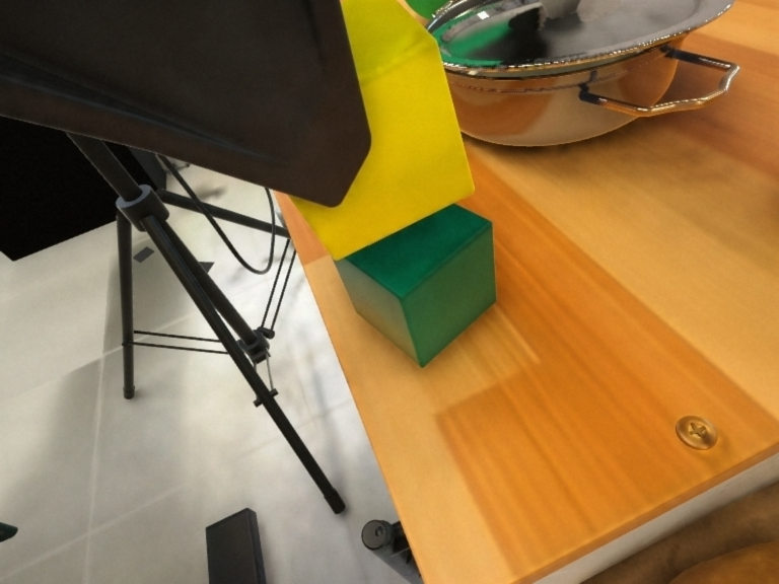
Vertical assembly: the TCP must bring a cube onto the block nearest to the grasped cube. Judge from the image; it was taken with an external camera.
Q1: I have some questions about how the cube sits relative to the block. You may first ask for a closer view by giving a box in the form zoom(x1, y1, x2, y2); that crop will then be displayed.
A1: zoom(280, 90, 600, 410)
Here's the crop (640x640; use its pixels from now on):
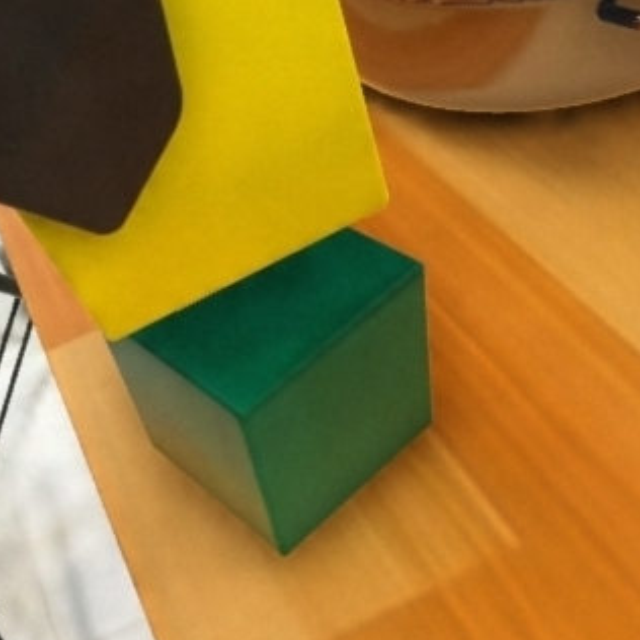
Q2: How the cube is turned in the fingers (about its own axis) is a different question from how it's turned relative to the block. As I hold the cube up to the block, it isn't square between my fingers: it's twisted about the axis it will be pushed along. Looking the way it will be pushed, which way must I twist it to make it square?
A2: Counterclockwise
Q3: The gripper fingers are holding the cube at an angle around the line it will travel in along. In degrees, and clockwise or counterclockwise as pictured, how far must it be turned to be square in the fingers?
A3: 10 degrees, counterclockwise
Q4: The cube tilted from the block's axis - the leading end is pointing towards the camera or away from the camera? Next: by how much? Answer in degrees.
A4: 5° away
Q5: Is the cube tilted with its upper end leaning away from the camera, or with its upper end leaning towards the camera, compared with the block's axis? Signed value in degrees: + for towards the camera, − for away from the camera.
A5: 5
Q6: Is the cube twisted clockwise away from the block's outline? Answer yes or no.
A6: Yes
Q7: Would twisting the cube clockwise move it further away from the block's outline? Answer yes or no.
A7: Yes
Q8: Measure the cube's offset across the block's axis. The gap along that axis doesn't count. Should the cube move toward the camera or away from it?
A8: away
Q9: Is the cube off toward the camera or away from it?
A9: toward
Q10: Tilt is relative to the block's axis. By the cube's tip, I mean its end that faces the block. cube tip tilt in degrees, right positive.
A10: 8
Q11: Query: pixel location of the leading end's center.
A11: (207, 189)
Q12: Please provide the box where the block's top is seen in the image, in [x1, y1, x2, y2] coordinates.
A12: [85, 177, 429, 417]
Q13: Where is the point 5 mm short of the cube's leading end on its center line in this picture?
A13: (189, 152)
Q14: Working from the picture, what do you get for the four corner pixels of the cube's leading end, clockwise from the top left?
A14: (59, 175), (287, 57), (393, 206), (111, 347)
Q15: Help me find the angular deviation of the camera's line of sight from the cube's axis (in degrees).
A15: 52
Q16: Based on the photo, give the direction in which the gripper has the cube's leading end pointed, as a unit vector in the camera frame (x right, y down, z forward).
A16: [0.34, 0.54, 0.77]
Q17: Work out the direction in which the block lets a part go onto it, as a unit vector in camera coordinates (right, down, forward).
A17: [0.22, 0.65, 0.73]
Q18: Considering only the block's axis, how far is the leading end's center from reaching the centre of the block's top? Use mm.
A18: 14.7 mm
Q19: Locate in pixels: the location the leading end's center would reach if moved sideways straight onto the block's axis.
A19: (222, 177)
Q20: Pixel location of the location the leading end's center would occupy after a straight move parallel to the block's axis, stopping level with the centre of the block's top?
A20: (235, 293)
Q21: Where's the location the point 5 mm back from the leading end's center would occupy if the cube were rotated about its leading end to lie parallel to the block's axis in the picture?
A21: (195, 148)
